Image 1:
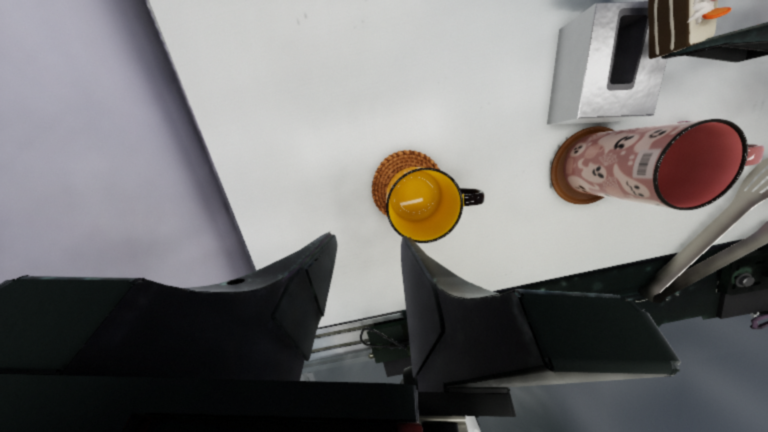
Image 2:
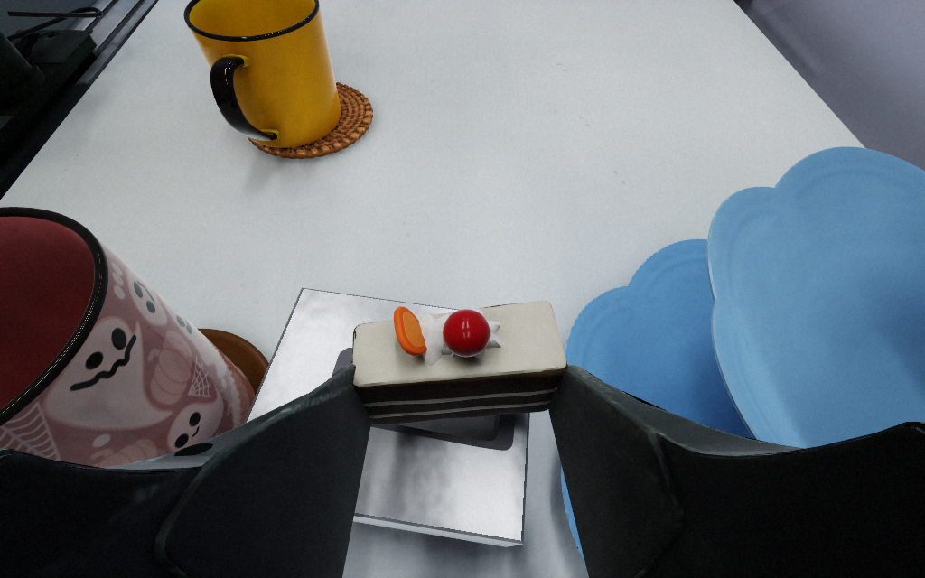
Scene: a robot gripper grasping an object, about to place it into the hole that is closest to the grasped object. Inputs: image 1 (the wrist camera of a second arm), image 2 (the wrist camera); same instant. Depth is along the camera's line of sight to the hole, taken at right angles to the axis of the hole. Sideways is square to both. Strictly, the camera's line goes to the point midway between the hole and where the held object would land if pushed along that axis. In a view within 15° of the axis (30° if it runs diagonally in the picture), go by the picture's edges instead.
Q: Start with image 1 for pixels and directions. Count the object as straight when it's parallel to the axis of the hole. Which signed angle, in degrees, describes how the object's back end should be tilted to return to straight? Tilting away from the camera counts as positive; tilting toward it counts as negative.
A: +3°
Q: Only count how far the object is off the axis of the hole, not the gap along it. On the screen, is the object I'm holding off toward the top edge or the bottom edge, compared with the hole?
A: top
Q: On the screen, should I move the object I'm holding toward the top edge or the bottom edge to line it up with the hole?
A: bottom
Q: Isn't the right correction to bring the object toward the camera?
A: Yes
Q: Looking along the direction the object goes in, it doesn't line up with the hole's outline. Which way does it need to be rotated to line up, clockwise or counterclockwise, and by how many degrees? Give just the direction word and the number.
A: clockwise 14
